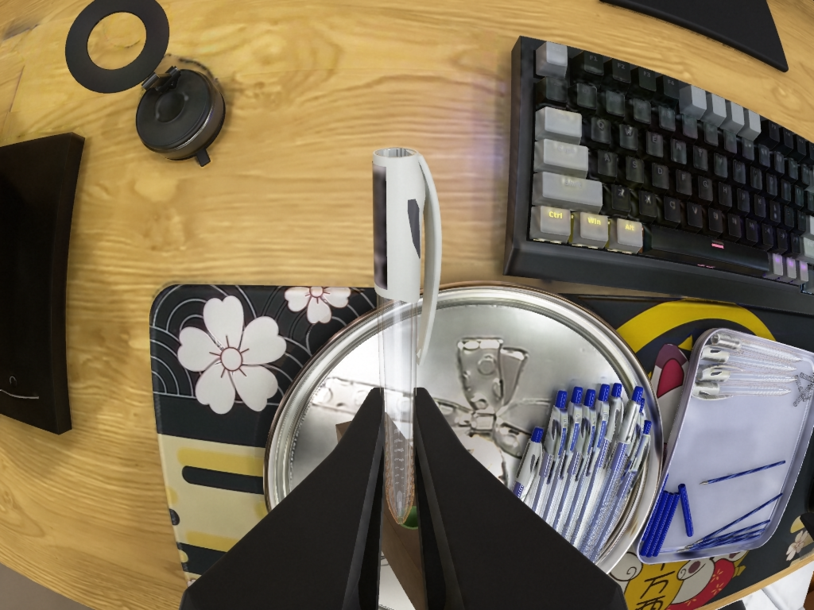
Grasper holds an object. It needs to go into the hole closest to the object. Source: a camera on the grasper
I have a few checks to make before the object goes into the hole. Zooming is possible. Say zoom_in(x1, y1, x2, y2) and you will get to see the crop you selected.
zoom_in(320, 420, 480, 580)
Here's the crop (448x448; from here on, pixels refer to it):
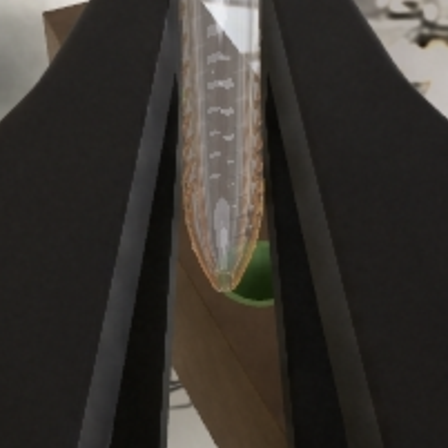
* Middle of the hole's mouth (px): (259, 272)
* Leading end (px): (224, 281)
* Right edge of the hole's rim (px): (297, 271)
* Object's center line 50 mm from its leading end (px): (221, 61)
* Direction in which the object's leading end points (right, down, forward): [-0.01, 0.83, 0.56]
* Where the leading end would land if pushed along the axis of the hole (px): (225, 300)
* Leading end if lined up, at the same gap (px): (259, 253)
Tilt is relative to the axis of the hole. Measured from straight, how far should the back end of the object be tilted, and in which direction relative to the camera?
13°, away from the camera
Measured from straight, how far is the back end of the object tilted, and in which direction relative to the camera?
13°, toward the camera
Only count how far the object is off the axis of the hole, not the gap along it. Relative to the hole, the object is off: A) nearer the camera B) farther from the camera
A
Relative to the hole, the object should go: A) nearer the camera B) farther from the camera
B
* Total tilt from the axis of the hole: 13 degrees
